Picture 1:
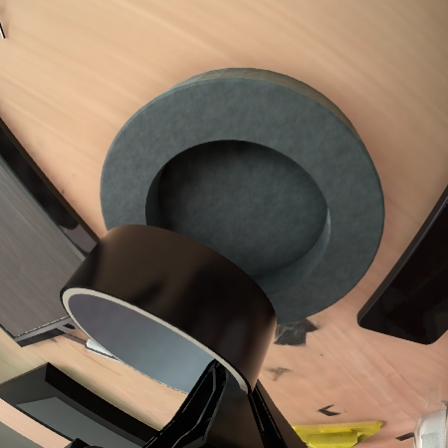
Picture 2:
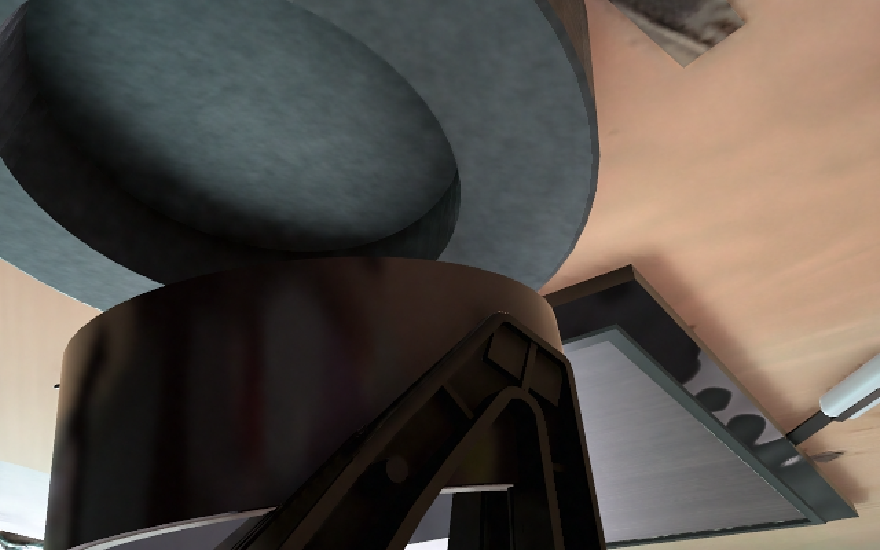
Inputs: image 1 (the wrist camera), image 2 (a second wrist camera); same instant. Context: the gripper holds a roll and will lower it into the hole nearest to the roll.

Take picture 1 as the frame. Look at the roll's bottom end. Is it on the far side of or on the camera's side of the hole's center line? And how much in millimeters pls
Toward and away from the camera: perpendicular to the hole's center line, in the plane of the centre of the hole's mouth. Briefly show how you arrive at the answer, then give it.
Picture 1: leading end at [181, 296], hole at [234, 230]
Picture 2: leading end at [326, 364], hole at [233, 186]
Let g be the gap along the axis, d the offset away from picture 1's camera, and s the offset to the right in picture 1
s ≈ -12.6 mm
In picture 1 it looks 33.8 mm out along the axis: 0.59 g + 0.81 d + 0.06 s = 33.8
In picture 2 it looks 25.3 mm out along the axis: 0.77 g - 0.16 d - 0.61 s = 25.3
Solving: g = 27.6 mm, d = 22.6 mm
So: 22.6 mm to the far side
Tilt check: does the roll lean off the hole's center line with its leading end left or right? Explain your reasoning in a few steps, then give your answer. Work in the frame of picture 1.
Leading end at [181, 296]
30 mm back along its center line: [149, 354]
If it were straight, that would be at [160, 351]
The difference has a component of 10.3 px left
At about 2.6 px/mm, that's 10.3 / 2.6 = 4.0 mm
Its back end leans asin(4.0 / 30) = 8° that way, so its leading end points right
So: right
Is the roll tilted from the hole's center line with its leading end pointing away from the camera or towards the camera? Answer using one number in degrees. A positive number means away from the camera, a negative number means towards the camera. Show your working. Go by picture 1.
If it were straight, the roll would be seen about 49° from end-on
It's seen about 64° from end-on
Its back end leans 64 - 49 = 15° away from the camera, so its leading end points towards the camera
So: -15
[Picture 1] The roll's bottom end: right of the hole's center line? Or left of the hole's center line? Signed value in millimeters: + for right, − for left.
-12.6
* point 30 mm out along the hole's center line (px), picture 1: [222, 274]
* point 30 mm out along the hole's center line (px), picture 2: [187, 322]
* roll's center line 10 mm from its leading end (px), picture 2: [330, 418]
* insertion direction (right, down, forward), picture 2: [0.07, -0.81, 0.58]
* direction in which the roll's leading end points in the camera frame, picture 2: [-0.14, -0.89, 0.43]
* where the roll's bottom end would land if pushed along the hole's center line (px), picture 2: [348, 248]
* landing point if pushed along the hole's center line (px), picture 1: [197, 257]
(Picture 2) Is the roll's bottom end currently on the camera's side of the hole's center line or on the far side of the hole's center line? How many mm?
9.5 mm to the far side
